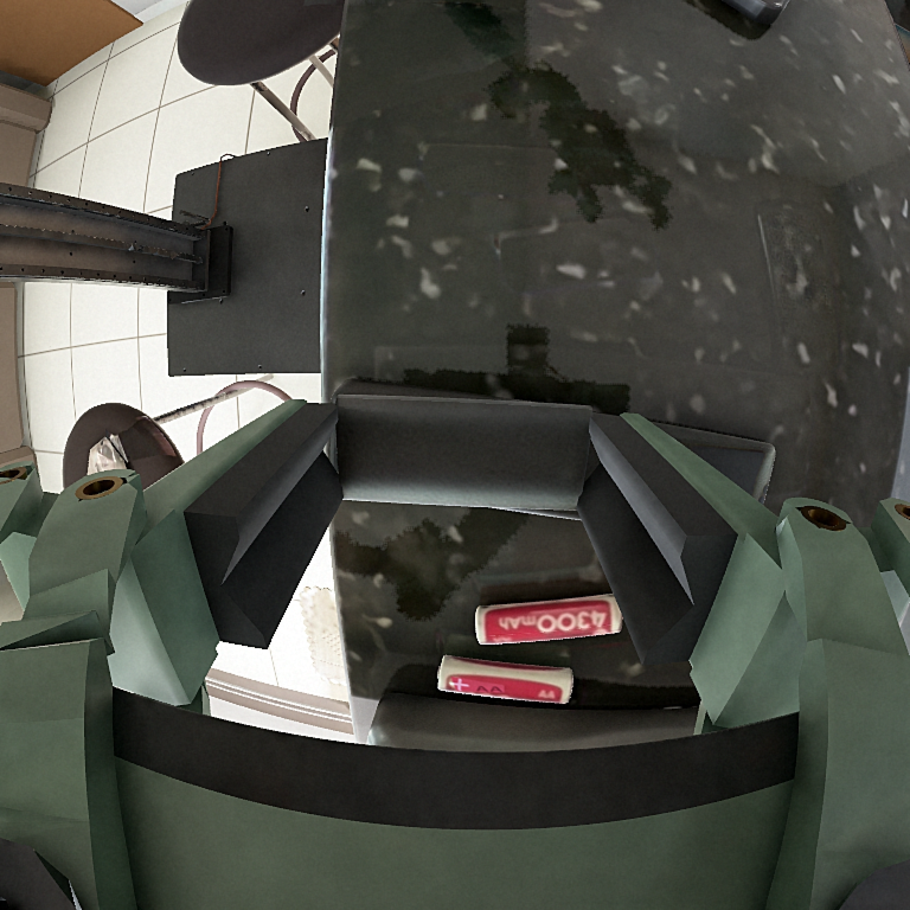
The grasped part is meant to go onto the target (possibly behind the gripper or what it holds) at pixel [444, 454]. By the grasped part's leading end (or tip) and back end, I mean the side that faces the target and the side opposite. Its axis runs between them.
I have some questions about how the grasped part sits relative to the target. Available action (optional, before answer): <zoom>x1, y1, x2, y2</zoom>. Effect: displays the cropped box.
<zoom>230, 140, 720, 630</zoom>
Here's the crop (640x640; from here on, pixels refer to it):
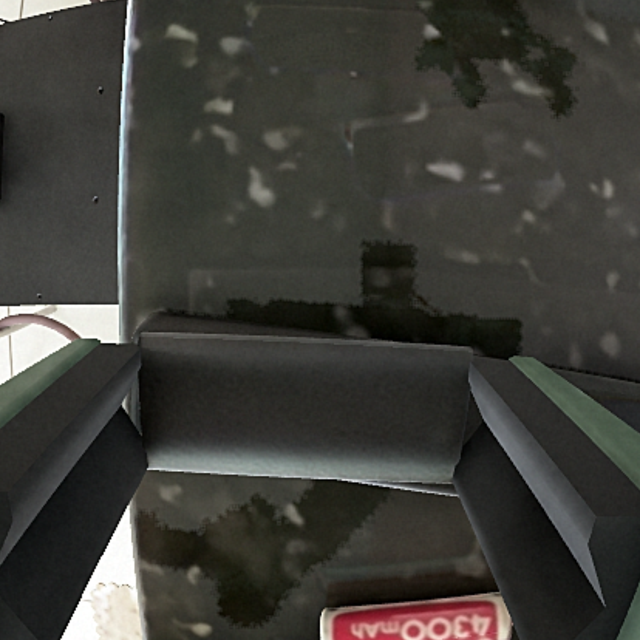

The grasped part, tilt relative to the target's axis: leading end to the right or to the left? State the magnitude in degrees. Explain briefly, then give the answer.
Leading end at (303, 409)
10 mm back along its center line: (302, 433)
If it were straight, that would be at (294, 424)
The difference has a component of 7.6 px to the right
At about 6.7 px/mm, that's 7.6 / 6.7 = 1.1 mm
Its back end leans asin(1.1 / 10) = 6° that way, so its leading end points to the left
Answer: 6° left

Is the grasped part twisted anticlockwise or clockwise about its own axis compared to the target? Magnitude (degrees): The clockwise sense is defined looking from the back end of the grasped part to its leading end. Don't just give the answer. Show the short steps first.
Across its leading end, its midline runs from (145, 401) to (461, 416)
Matched to the target, that would run from (145, 391) to (459, 426)
So it's rolled about 4° anticlockwise
Answer: 4° anticlockwise

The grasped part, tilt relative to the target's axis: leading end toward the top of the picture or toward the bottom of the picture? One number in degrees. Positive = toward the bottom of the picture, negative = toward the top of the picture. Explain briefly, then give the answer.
Leading end at (303, 409)
10 mm back along its center line: (302, 433)
If it were straight, that would be at (294, 424)
The difference has a component of 9.8 px toward the bottom of the picture
At about 6.53 px/mm, that's 9.8 / 6.53 = 1.5 mm
Its back end leans asin(1.5 / 10) = 9° that way, so its leading end points toward the top of the picture
Answer: -9

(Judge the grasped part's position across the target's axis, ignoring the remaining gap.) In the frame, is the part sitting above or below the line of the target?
Above
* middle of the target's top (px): (280, 410)
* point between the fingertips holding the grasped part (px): (303, 404)
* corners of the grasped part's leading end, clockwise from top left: (142, 331), (470, 346), (451, 480), (149, 466)
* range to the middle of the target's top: 13.7 cm
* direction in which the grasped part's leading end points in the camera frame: [0.03, -0.37, 0.93]
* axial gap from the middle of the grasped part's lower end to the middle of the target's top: 36.3 mm
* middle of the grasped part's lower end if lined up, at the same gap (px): (244, 458)
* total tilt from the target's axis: 11°
